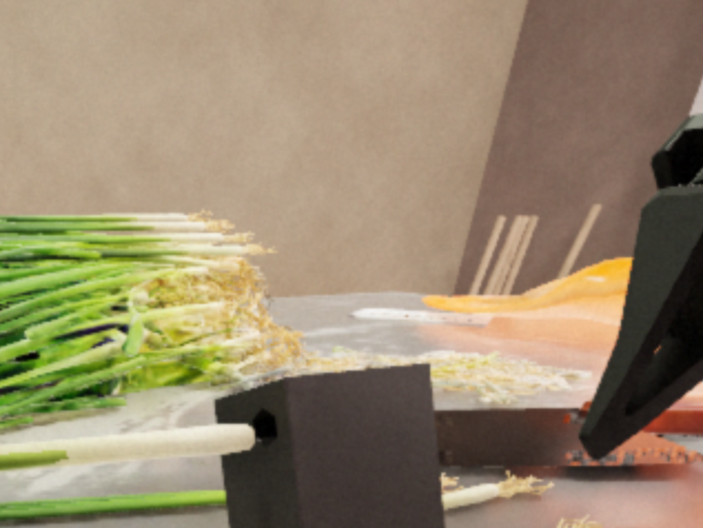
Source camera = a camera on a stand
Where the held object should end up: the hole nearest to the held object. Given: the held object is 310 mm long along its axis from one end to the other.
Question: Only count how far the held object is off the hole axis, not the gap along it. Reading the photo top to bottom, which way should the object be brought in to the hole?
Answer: Toward the top
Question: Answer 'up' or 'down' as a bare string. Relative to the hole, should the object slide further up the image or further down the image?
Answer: up
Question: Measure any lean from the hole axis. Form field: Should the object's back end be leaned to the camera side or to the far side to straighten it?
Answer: The back end should be leaned 3.4° to the camera side.
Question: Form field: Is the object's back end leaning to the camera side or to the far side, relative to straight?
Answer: The back end leans 3.4° to the far side.
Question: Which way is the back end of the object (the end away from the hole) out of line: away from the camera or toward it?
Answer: Away from the camera
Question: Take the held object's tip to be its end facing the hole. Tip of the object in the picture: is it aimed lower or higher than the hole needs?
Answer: lower
